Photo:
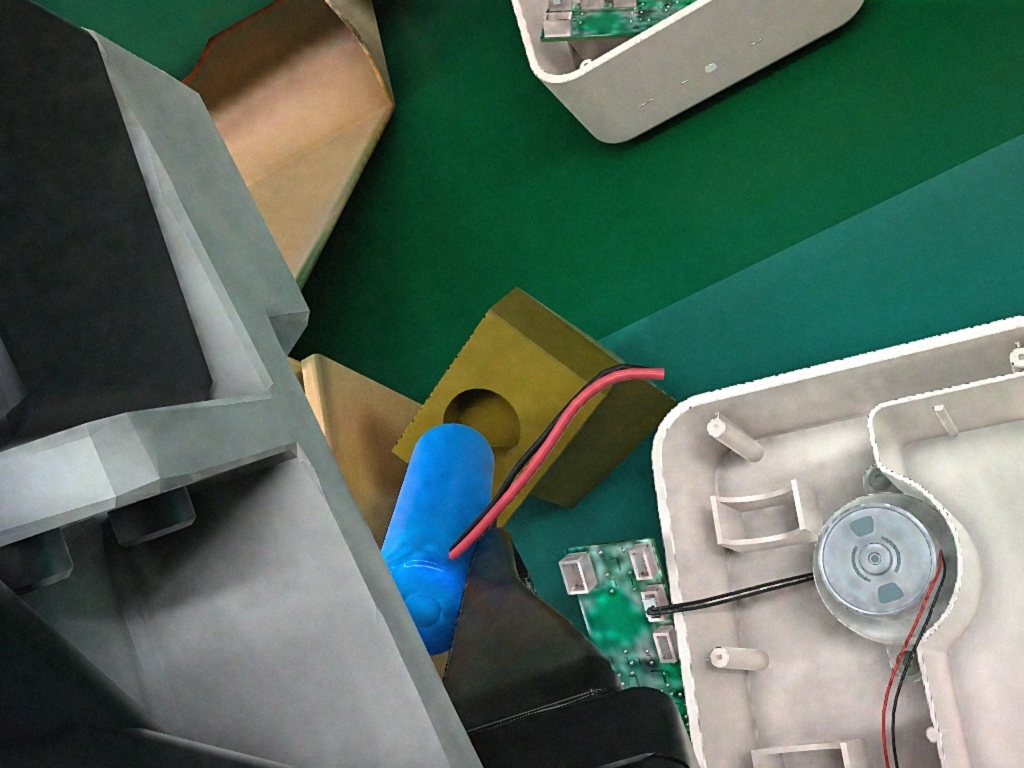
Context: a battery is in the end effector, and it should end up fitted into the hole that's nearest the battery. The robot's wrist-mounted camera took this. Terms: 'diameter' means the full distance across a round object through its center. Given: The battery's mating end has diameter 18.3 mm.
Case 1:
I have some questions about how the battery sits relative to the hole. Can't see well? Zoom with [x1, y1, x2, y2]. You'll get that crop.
[300, 350, 620, 670]
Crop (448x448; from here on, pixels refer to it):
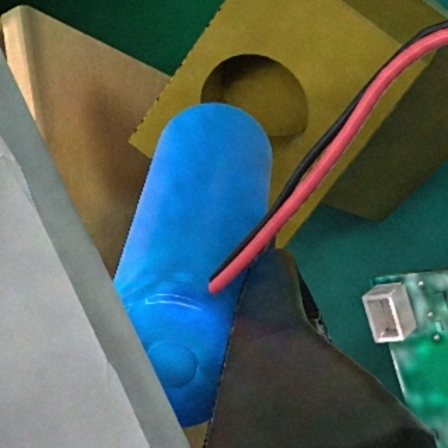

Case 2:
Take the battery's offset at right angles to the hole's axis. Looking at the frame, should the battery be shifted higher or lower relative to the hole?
Higher

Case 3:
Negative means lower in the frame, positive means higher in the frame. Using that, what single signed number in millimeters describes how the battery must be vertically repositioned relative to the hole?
+1.5 mm

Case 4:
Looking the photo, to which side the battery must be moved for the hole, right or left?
Right

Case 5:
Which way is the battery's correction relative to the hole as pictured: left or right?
Right

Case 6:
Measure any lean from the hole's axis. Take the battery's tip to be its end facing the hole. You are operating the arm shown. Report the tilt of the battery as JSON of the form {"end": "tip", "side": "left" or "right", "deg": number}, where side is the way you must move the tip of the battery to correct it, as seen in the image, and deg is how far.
{"end": "tip", "side": "right", "deg": 13.8}

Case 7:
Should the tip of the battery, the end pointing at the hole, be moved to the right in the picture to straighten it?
Yes
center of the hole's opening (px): (254, 107)
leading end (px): (214, 154)
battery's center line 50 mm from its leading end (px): (183, 302)
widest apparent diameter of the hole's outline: 112 px
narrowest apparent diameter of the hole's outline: 101 px
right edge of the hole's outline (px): (308, 112)
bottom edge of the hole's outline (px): (254, 160)
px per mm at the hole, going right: 5.7
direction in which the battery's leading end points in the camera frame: [0.02, -0.30, 0.95]
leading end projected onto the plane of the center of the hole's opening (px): (248, 115)
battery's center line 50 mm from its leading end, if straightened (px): (90, 301)
